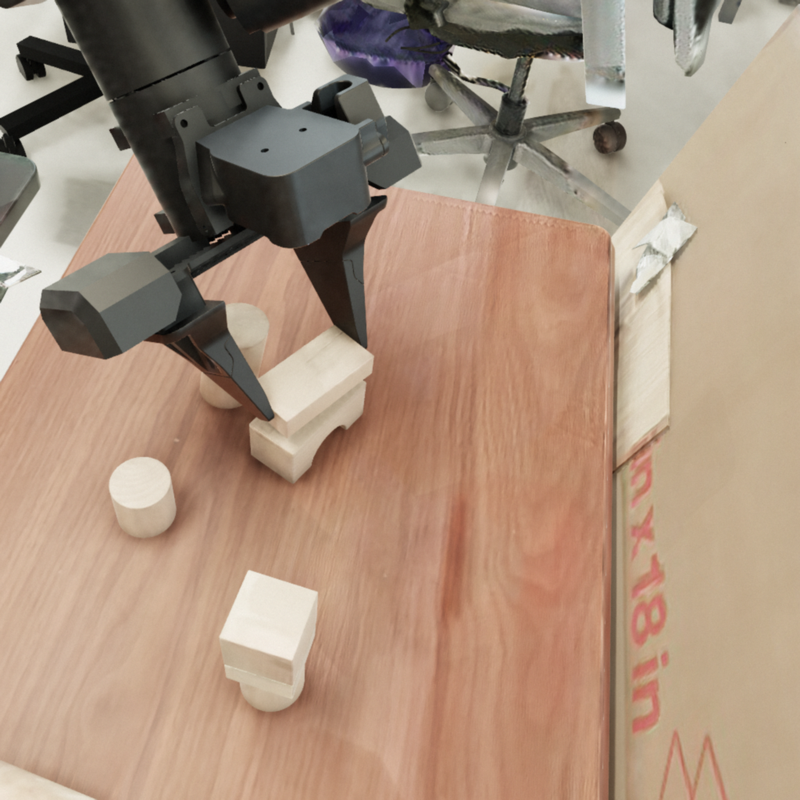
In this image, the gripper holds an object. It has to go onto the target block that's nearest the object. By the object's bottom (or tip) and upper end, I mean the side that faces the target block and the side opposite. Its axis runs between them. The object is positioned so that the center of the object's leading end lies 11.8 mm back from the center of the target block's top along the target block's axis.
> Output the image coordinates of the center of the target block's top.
[309, 402]
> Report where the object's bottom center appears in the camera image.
[311, 388]
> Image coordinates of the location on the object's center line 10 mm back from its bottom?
[311, 376]
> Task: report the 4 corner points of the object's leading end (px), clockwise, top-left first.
[247, 404], [333, 342], [372, 373], [286, 439]
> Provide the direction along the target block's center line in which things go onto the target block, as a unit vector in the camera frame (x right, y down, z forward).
[-0.10, 0.60, 0.79]
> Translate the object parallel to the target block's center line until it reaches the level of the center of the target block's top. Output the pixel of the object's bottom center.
[310, 402]
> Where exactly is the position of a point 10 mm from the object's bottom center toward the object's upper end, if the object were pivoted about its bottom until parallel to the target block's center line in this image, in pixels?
[311, 376]
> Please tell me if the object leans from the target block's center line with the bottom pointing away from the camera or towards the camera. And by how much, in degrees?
0°
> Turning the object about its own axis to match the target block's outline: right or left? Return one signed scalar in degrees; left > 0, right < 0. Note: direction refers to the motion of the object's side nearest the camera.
-7
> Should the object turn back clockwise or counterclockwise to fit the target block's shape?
counterclockwise
